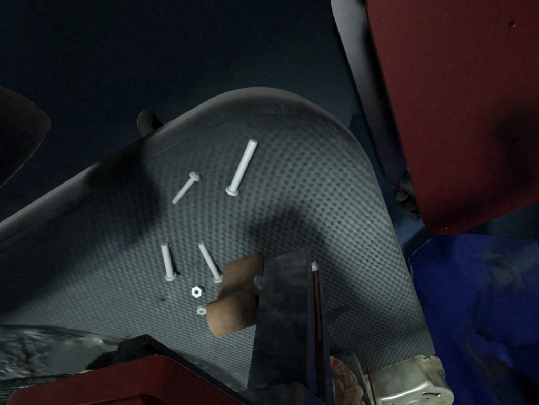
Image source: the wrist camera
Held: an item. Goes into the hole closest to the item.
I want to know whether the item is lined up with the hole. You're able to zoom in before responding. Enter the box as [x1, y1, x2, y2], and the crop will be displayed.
[210, 220, 310, 320]
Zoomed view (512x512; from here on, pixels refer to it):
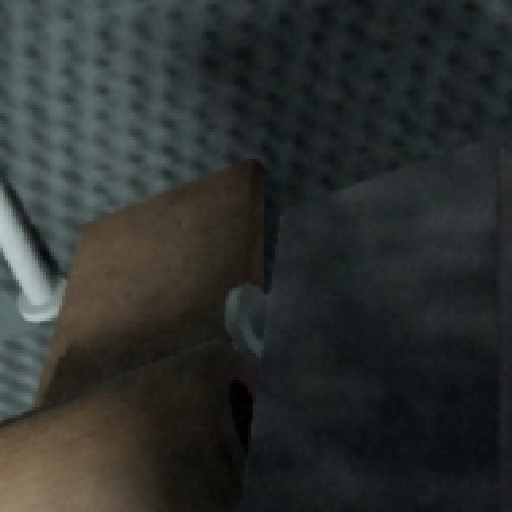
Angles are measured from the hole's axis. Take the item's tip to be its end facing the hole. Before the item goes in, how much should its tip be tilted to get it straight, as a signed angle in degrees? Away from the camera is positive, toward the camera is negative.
-13°
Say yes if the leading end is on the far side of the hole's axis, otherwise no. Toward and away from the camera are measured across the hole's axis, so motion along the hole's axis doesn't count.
No
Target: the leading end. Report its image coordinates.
[237, 328]
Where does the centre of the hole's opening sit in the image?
[250, 426]
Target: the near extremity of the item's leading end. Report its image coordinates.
[219, 333]
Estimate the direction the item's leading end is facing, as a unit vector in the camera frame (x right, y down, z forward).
[-0.86, 0.36, 0.37]
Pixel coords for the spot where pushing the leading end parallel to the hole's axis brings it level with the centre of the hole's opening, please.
[213, 337]
